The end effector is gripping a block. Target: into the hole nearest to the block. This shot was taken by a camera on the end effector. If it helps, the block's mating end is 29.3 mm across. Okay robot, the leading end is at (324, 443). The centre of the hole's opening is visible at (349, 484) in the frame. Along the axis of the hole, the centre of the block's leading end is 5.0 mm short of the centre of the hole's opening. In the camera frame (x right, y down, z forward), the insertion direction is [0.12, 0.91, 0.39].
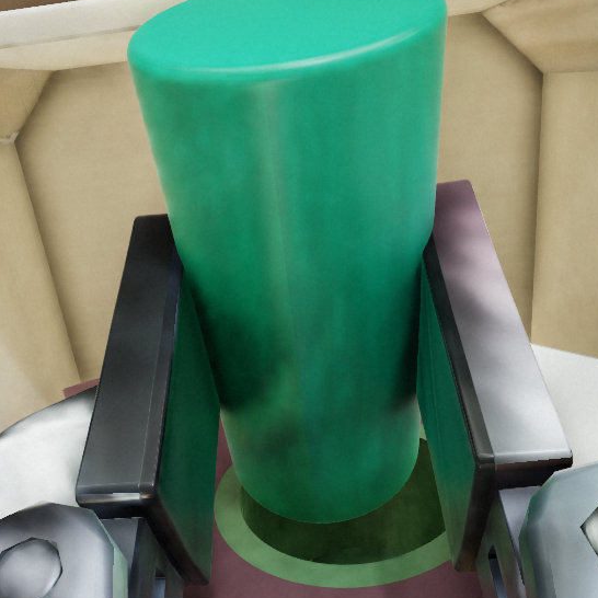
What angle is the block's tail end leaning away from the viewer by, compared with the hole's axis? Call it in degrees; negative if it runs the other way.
-19
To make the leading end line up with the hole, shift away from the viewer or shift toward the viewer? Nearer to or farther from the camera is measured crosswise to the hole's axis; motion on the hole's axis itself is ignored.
toward
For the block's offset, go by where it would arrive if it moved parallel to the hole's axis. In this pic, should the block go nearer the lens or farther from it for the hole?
Nearer
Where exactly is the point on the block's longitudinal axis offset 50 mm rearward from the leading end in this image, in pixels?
(284, 131)
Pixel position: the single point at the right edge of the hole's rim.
(463, 475)
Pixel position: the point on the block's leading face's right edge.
(417, 435)
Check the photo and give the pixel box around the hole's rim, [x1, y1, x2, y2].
[240, 427, 465, 564]
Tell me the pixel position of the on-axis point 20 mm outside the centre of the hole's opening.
(338, 365)
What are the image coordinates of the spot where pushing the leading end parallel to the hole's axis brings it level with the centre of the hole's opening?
(326, 470)
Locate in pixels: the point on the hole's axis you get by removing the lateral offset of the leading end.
(347, 456)
